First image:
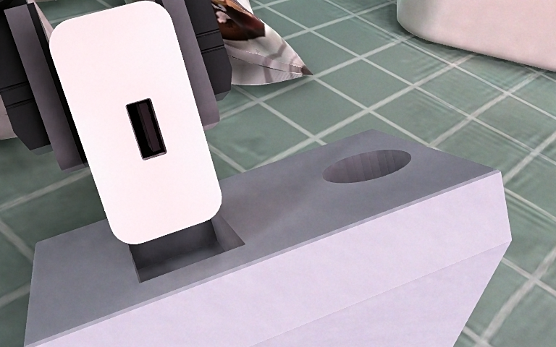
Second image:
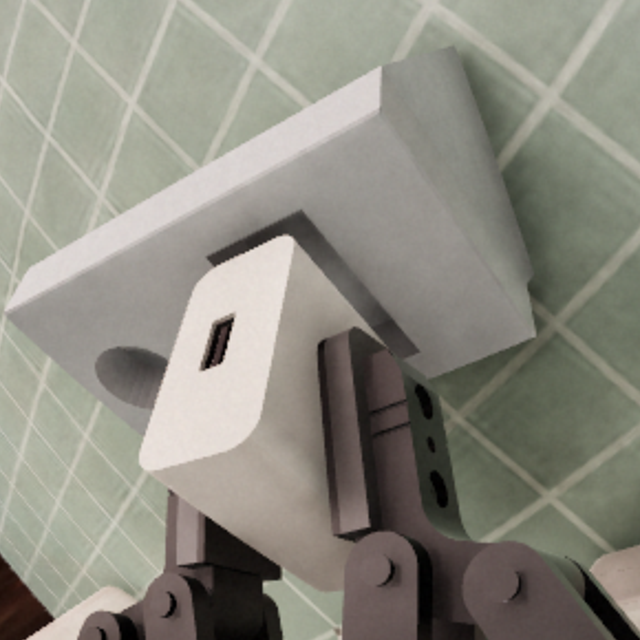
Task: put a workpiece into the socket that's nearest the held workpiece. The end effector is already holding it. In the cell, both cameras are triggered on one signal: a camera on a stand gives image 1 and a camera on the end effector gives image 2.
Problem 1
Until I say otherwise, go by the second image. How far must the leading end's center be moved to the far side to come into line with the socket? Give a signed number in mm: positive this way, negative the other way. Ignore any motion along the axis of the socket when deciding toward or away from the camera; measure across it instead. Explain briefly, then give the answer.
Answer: The second image: leading end at (315, 328), socket at (317, 308)
The first image: leading end at (158, 204), socket at (176, 232)
Let g be the gap along the axis, d the offset away from the second image's camera, and s the offset to the right in the second image
s ≈ 0.1 mm
In the second image it looks 4.4 mm out along the axis: 0.7 g + 0.72 d = 4.4
In the first image it looks 8.3 mm out along the axis: 0.95 g + 0.26 d + 0.19 s = 8.3
Solving: g = 9.6 mm, d = -3.2 mm
=> 3.2

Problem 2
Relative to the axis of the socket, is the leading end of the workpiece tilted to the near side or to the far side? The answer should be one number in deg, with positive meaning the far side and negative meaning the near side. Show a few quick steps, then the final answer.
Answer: Leading end at (315, 328)
50 mm back along its center line: (285, 533)
If it were straight, that would be at (287, 533)
The difference has a component of 0.5 px to the far side
At about 2.64 px/mm, that's 0.5 / 2.64 = 0.2 mm
Its rear end leans asin(0.2 / 50) = 0° that way
=> 0
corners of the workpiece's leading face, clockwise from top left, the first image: (110, 195), (183, 172), (220, 216), (126, 248)
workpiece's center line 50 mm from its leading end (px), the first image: (98, 12)
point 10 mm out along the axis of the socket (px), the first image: (165, 198)
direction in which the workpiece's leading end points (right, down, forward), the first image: [0.24, 0.93, 0.29]
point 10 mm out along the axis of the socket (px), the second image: (313, 339)
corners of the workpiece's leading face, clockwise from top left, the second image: (204, 272), (290, 230), (416, 376), (335, 405)
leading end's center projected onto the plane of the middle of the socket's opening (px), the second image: (319, 298)
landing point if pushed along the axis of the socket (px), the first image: (169, 238)
